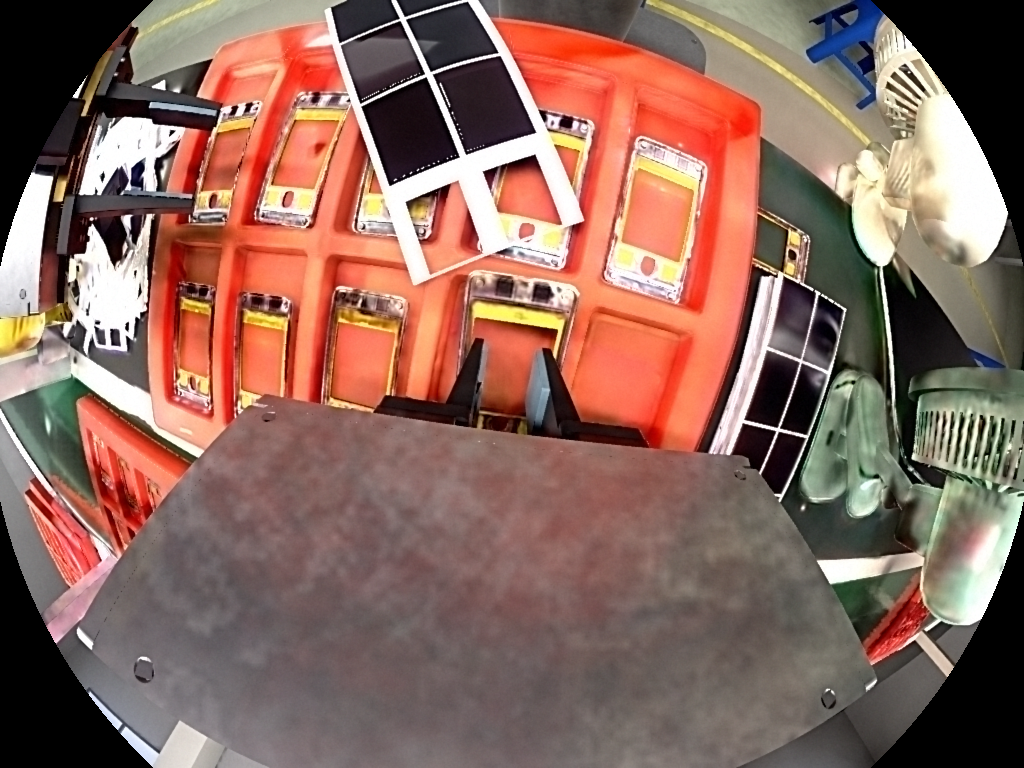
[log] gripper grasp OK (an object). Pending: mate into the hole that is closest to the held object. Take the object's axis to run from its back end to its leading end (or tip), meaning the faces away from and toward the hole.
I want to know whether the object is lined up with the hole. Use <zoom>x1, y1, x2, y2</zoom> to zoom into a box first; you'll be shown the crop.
<zoom>360, 180, 860, 680</zoom>
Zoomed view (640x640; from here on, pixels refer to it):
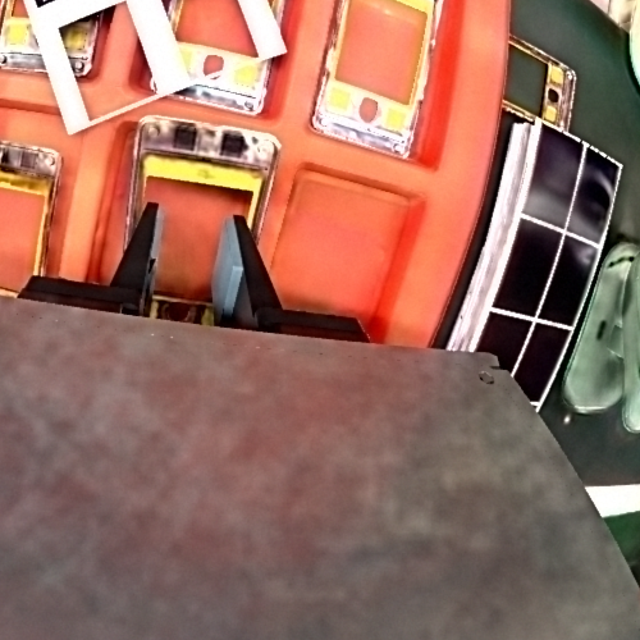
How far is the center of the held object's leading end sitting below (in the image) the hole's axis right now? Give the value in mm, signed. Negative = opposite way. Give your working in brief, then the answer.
Leading end at (189, 245), hole at (161, 281)
Gap along the axis ≈ 18.5 mm
Pushed straight in, it lands at (190, 236)
Its miss has a component of 44.9 px up in the image
Scale that way ≈ 2.31 px/mm
Offset = 44.9 / 2.31 = 19.4 mm
So: -19.4
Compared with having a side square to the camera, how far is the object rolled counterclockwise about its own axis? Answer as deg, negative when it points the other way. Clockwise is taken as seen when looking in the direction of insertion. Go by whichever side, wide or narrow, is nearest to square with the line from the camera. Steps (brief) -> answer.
Across its leading end, its midline runs from (125, 236) to (252, 254)
Square to the camera, that would run from (125, 244) to (254, 247)
So it's rolled about 8° clockwise
So: -8
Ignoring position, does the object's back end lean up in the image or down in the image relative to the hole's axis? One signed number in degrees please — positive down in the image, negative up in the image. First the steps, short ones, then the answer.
Leading end at (189, 245)
10 mm back along its center line: (189, 259)
If it were straight, that would be at (189, 251)
The difference has a component of 7.9 px down in the image
At about 2.73 px/mm, that's 7.9 / 2.73 = 2.9 mm
Its back end leans asin(2.9 / 10) = 17° that way, so its leading end points up in the image
So: +17
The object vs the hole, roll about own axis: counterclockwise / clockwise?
Counterclockwise
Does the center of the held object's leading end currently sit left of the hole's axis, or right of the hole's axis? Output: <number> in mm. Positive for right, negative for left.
+12.5
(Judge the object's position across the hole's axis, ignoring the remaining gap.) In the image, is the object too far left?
No
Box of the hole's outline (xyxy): [70, 118, 269, 418]
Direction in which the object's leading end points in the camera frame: [0.00, -0.51, 0.86]
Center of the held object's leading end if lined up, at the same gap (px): (157, 294)
